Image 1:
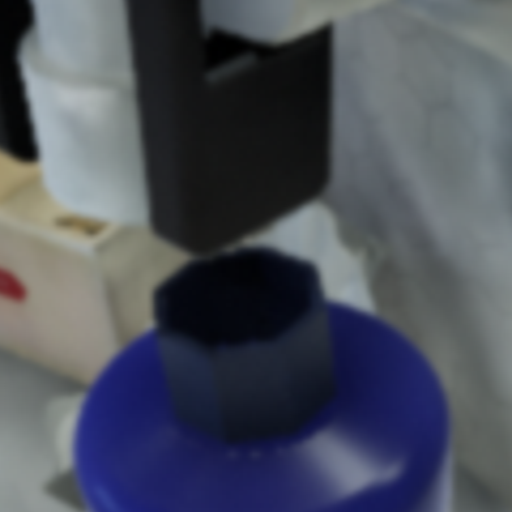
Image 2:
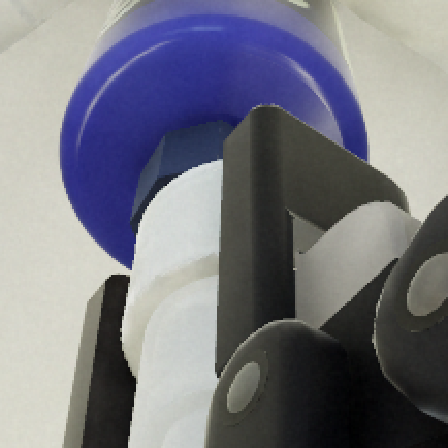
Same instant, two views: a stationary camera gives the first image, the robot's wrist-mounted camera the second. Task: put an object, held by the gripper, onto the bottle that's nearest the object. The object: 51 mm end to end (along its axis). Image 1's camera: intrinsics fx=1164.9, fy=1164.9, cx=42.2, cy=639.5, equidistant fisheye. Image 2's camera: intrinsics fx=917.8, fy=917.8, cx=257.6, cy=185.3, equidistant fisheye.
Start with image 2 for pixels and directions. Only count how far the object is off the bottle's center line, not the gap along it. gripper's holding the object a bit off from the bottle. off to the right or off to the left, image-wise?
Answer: to the right
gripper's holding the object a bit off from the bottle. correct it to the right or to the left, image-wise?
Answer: to the left
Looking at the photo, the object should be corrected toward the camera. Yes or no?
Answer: No
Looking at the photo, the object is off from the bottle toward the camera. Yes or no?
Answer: Yes
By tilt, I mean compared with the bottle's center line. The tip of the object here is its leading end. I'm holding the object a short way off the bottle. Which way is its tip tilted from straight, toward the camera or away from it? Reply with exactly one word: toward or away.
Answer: toward
